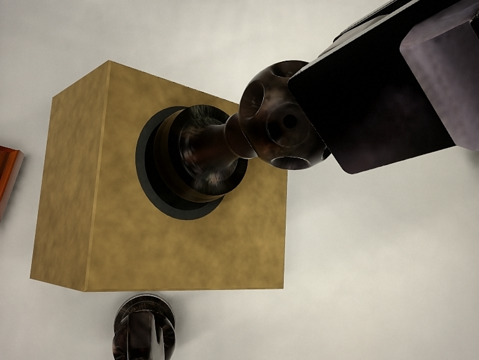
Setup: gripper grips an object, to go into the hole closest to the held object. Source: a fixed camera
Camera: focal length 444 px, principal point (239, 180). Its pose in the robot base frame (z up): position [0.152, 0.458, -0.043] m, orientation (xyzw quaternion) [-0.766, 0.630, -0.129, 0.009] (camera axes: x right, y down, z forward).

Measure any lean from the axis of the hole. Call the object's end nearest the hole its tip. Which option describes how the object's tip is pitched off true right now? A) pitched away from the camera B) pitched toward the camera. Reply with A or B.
A
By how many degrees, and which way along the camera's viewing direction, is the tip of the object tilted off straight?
4.4° away from the camera
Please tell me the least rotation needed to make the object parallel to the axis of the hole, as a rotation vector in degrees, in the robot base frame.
[7, -3, -2]
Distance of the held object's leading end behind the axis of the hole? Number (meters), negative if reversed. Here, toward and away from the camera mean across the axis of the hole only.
-0.0005
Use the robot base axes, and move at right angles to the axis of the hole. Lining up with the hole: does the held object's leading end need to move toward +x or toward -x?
-x
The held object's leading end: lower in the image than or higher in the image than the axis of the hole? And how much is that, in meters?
Higher, 0.0014 m
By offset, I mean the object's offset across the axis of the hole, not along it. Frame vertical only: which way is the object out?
Toward the top
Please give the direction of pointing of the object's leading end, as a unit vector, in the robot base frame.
[-0.11, 0.39, -0.91]
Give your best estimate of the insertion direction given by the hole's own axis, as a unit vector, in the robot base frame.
[-0.04, 0.50, -0.86]
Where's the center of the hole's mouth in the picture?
(187, 162)
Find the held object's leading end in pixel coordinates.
(195, 156)
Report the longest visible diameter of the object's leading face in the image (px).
95 px
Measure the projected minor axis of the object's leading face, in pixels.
79 px
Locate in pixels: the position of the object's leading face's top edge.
(182, 111)
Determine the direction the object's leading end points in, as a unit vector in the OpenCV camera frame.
[-0.57, 0.19, 0.80]
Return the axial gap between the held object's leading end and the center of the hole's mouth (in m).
0.0062 m
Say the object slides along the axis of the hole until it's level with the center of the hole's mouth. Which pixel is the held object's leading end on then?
(184, 158)
